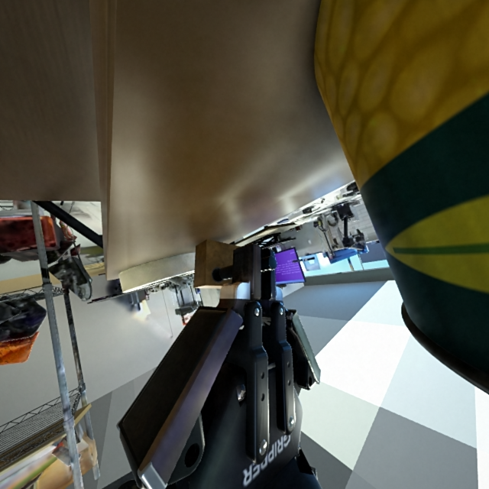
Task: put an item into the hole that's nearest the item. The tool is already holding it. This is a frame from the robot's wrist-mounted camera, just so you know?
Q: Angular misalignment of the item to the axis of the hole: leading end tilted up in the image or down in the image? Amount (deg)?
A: up, 2°

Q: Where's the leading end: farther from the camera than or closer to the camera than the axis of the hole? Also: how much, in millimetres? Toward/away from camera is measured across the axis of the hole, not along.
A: closer, 7.6 mm

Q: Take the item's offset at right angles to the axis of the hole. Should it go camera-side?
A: No.

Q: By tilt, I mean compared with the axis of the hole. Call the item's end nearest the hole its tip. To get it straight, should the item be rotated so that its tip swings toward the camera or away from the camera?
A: Away from the camera
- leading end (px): [224, 273]
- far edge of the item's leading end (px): [229, 272]
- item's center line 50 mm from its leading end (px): [268, 263]
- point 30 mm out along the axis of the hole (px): [236, 269]
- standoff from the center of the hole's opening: 22.0 mm
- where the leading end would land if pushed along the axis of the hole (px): [212, 276]
